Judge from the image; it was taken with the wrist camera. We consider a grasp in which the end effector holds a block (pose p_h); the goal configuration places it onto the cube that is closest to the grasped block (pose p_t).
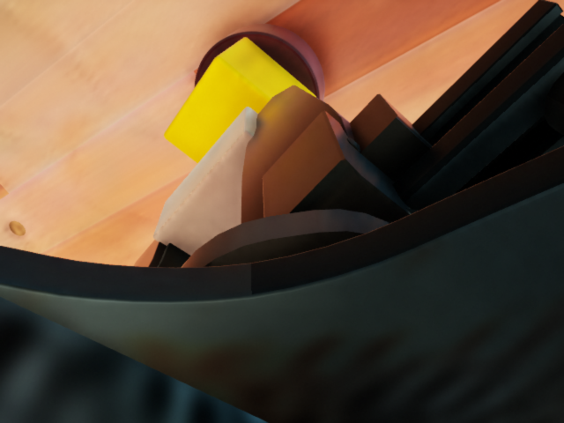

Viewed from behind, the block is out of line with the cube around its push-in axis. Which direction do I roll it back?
Counterclockwise
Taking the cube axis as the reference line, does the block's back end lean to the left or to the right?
Right
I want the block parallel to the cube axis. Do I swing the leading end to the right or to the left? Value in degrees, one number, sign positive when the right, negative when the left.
13
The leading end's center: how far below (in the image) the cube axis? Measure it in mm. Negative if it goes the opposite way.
3.6
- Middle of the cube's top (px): (230, 133)
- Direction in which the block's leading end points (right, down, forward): [-0.05, -0.50, 0.87]
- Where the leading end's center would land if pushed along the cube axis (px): (279, 149)
